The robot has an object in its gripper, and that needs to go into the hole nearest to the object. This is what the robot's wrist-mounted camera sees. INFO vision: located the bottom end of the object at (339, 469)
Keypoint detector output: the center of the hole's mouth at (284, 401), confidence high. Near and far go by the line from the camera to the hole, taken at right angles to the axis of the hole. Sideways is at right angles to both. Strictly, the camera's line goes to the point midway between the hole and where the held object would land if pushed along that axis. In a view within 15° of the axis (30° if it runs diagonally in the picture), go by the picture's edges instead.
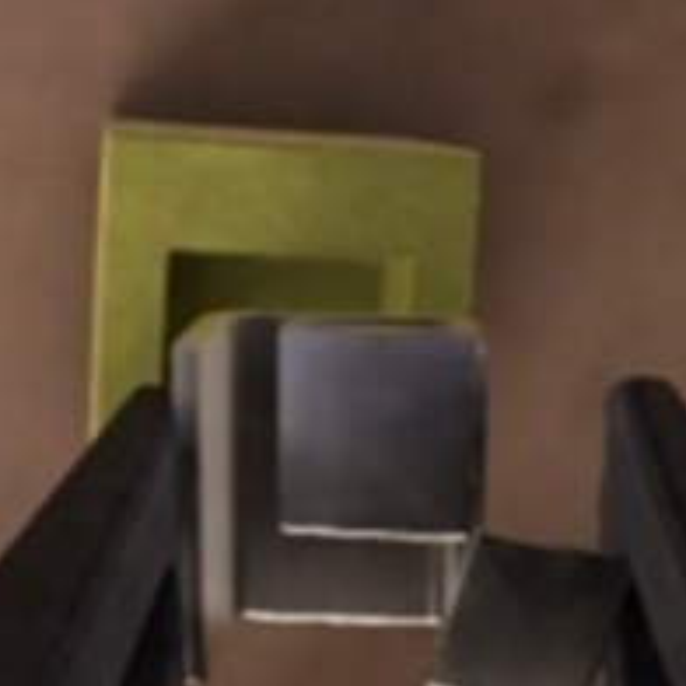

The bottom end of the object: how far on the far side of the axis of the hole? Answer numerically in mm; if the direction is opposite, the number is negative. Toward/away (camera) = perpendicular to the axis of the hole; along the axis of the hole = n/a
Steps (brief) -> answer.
Leading end at (339, 469), hole at (284, 401)
Gap along the axis ≈ 13.7 mm
Pushed straight in, it lands at (312, 428)
Its miss has a component of 37.2 px to the far side
Scale that way ≈ 8.48 px/mm
Offset = 37.2 / 8.48 = 4.4 mm
Final answer: +4.4

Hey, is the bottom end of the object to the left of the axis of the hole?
No

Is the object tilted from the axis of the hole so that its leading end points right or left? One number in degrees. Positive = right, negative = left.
+12

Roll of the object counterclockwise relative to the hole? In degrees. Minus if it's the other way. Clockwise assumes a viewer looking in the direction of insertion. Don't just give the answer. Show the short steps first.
Across its leading end, its midline runs from (217, 464) to (463, 470)
Matched to the hole, that would run from (217, 458) to (463, 475)
So it's rolled about 3° counterclockwise
Final answer: +3

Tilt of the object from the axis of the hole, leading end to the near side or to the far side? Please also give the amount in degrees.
10° to the far side

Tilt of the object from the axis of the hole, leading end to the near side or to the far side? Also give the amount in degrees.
10° to the far side
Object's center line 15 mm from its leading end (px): (330, 519)
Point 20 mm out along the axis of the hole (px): (321, 461)
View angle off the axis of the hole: 19°
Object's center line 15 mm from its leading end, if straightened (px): (378, 525)
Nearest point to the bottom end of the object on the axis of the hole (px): (308, 440)
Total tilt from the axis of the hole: 16°
